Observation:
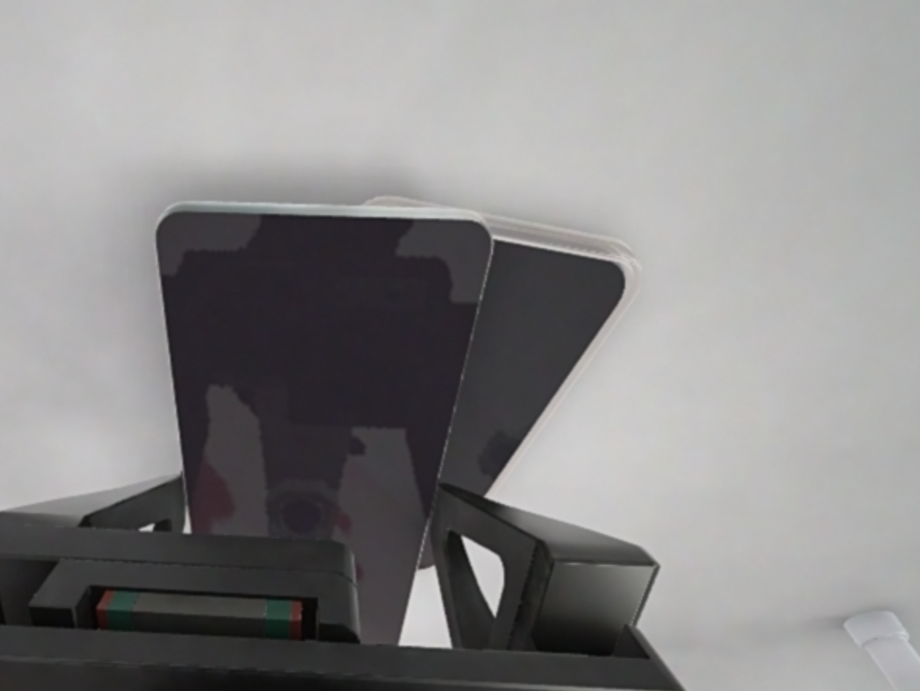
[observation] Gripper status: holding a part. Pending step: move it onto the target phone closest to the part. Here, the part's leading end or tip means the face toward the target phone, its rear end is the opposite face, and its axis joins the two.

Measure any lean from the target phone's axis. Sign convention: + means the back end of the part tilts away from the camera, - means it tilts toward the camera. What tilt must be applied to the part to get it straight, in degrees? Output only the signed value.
+10

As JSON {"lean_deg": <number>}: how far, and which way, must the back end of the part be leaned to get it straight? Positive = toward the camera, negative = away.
{"lean_deg": -10}

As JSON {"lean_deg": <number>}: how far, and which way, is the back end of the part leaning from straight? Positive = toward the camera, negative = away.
{"lean_deg": 10}

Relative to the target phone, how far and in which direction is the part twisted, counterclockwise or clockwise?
It's twisted 9° counterclockwise.

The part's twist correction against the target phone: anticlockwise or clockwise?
The twist correction is clockwise.

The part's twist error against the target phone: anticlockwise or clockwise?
The twist error is anticlockwise.

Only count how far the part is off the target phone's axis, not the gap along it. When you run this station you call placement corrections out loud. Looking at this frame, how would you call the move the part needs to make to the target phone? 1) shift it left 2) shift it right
2

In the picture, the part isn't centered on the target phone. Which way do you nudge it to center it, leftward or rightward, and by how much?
Rightward, 33 mm
